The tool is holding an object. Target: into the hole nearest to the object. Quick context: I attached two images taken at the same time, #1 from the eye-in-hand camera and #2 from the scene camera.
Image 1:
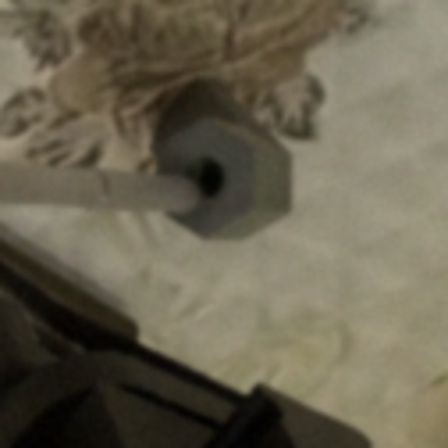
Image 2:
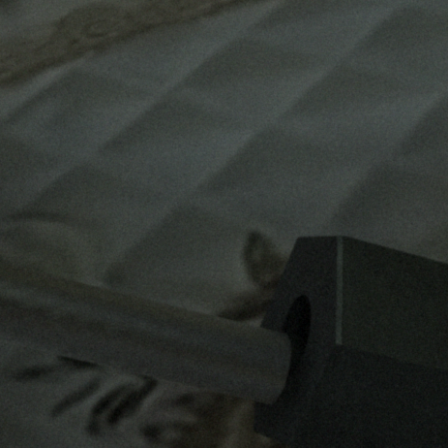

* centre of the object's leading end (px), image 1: (182, 195)
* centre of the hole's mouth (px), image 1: (203, 177)
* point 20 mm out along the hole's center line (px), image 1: (171, 173)
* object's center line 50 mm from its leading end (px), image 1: (88, 188)
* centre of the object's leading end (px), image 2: (276, 368)
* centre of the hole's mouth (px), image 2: (294, 335)
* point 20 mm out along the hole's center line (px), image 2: (136, 297)
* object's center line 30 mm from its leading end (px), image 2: (26, 308)
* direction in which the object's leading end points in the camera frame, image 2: [0.92, 0.28, 0.28]
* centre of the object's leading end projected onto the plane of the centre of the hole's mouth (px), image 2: (297, 373)
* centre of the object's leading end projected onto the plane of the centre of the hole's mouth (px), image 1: (186, 195)

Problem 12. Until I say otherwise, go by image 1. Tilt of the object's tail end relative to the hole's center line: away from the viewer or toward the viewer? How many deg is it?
toward, 0.3°

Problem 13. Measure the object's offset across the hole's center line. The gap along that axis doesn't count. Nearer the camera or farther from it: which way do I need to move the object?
Nearer the camera.

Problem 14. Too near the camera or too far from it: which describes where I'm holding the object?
Too far from it.

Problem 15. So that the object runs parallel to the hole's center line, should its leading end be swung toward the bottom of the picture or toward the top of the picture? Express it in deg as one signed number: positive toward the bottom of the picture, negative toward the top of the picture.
+0.4

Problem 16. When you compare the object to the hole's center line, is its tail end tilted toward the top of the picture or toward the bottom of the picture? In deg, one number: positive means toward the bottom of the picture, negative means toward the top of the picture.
+0.4
